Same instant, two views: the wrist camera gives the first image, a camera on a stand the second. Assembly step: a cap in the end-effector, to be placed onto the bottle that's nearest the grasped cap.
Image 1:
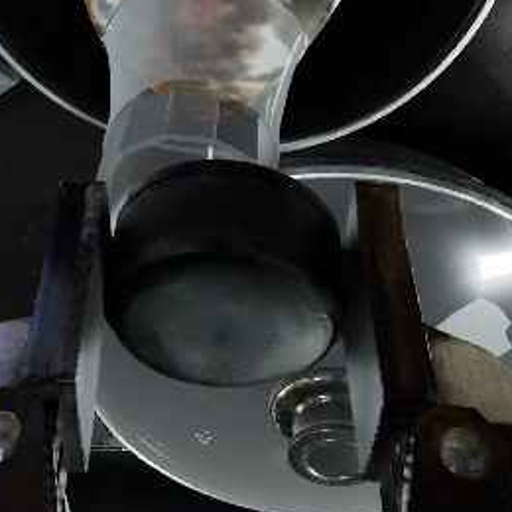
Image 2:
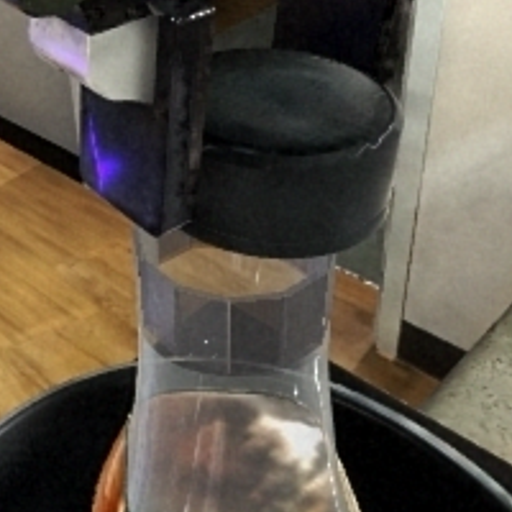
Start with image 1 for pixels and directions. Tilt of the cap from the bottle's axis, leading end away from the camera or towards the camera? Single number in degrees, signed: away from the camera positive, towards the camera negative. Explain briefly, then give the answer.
Leading end at [228, 233]
10 mm back along its center line: [226, 278]
If it were straight, that would be at [225, 275]
The difference has a component of 2.8 px away from the camera
At about 4.19 px/mm, that's 2.8 / 4.19 = 0.7 mm
Its rear end leans asin(0.7 / 10) = 4° that way, so its leading end points towards the camera
=> -4
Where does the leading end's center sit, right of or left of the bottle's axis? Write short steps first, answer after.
Leading end at [228, 233], bottle at [185, 207]
Gap along the axis ≈ 6.0 mm
Pushed straight on, it lands at [229, 210]
Its miss has a component of 43.9 px right
Scale that way ≈ 5.41 px/mm
Offset = 43.9 / 5.41 = 8.1 mm
=> right
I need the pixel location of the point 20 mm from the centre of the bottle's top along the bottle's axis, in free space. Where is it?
[175, 291]
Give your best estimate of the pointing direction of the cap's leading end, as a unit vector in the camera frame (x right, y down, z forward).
[0.06, -0.59, 0.81]
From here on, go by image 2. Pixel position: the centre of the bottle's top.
[229, 235]
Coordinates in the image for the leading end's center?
[262, 189]
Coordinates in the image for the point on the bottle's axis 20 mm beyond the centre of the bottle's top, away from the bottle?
[230, 137]
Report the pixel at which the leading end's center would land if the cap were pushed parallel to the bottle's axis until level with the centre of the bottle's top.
[262, 216]
